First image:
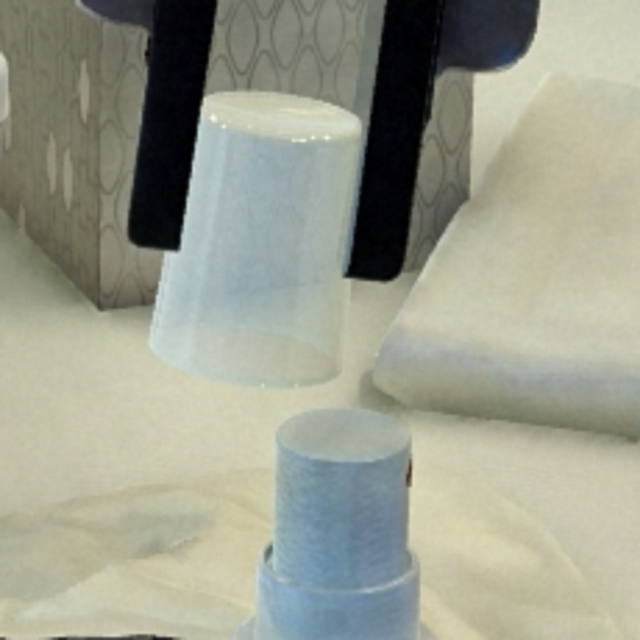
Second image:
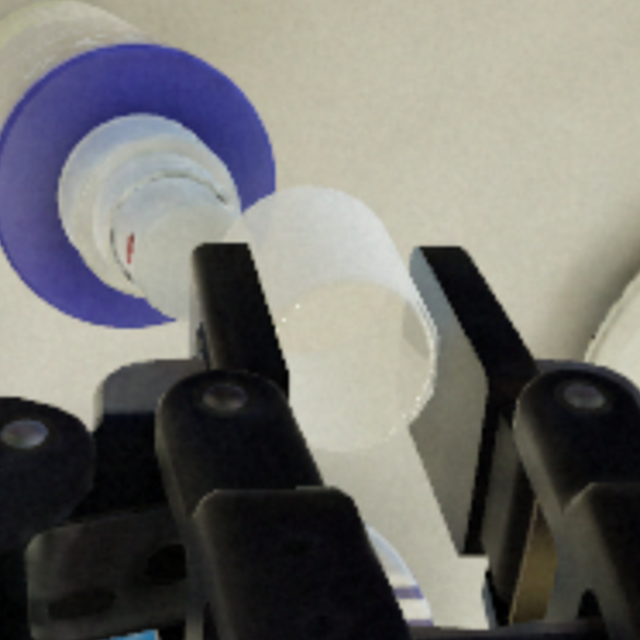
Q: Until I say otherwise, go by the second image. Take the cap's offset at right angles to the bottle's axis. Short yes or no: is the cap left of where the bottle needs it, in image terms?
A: No

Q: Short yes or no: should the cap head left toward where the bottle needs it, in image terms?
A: Yes

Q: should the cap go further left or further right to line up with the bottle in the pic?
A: further left

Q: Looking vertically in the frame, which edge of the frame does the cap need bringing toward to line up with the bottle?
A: The bottom edge

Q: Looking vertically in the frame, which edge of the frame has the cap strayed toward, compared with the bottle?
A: The top edge

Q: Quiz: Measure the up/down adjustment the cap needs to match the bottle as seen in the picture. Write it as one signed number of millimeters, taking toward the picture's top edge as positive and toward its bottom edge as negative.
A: -0.8 mm

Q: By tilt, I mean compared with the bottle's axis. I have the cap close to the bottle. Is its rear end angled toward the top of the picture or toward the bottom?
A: Bottom

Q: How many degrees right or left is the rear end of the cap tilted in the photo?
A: 6° left.

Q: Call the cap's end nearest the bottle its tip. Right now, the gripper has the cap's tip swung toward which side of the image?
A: Right
